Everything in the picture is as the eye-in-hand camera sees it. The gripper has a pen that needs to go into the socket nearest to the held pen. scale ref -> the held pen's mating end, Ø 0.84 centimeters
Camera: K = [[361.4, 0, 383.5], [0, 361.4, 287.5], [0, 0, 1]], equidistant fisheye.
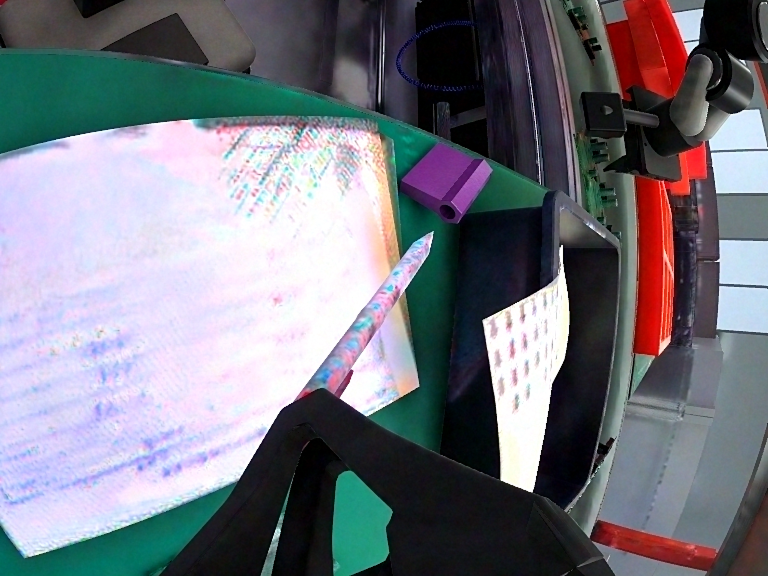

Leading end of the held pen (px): x=433, y=231
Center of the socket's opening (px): x=447, y=212
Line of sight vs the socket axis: 48°
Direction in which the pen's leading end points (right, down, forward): [0.44, -0.59, 0.67]
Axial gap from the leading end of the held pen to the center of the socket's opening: 22 mm
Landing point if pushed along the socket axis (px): x=453, y=205
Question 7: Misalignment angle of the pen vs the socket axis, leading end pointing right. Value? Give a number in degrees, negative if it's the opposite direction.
-1
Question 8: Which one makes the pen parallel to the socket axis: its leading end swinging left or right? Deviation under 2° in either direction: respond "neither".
neither
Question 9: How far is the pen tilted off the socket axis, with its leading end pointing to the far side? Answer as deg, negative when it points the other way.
+16
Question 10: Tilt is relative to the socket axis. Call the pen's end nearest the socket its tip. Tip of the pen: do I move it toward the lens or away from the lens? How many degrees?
Toward the lens, 16°
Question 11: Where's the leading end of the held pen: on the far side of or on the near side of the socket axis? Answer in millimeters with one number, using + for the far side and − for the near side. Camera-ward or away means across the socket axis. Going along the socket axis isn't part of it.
-7
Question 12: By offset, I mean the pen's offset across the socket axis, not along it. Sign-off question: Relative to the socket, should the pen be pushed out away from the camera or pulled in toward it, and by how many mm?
Out away from the camera, 7 mm
